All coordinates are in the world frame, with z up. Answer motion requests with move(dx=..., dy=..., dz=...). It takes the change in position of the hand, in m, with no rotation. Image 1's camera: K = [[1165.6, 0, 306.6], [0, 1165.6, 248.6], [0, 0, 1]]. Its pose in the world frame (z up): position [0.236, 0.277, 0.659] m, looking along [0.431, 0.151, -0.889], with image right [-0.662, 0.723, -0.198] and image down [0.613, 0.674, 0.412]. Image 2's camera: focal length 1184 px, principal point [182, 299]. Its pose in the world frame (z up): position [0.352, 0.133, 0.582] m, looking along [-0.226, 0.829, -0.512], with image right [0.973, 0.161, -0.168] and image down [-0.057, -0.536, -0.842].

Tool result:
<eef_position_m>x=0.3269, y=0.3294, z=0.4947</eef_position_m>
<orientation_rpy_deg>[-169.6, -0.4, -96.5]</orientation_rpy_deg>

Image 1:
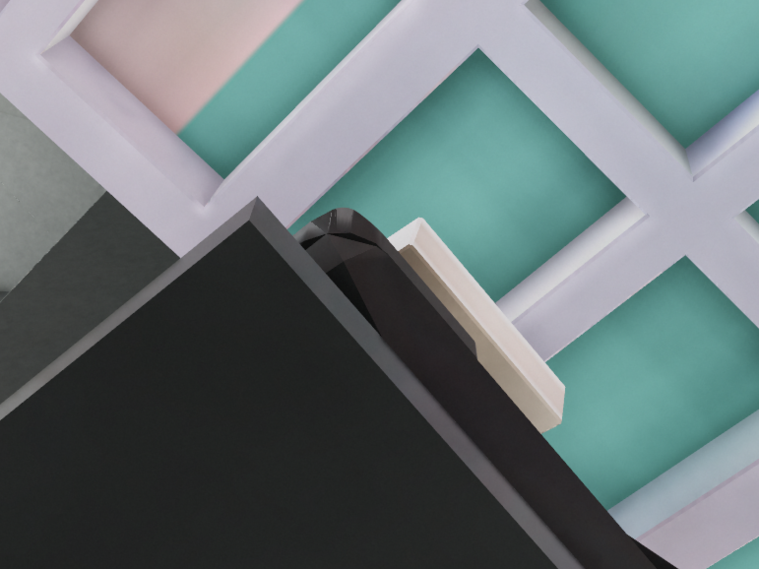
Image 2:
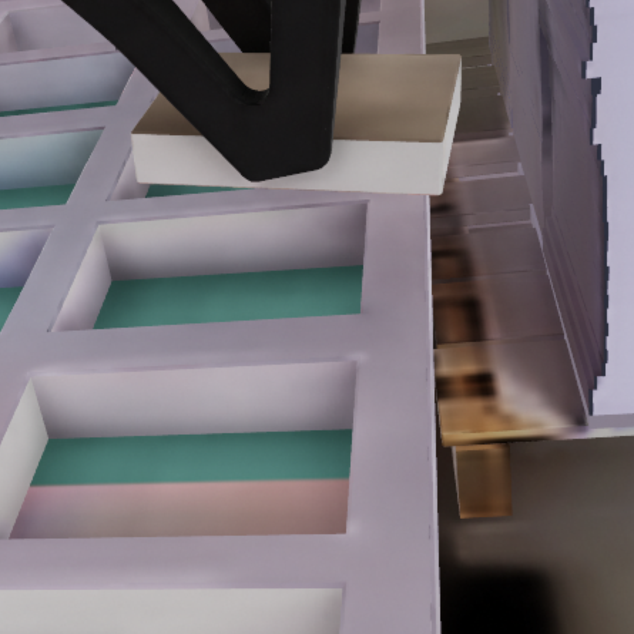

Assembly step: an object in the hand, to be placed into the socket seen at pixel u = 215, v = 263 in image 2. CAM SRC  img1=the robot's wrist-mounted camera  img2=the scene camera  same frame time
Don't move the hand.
move(dx=0.0000, dy=0.0000, dz=0.0000)
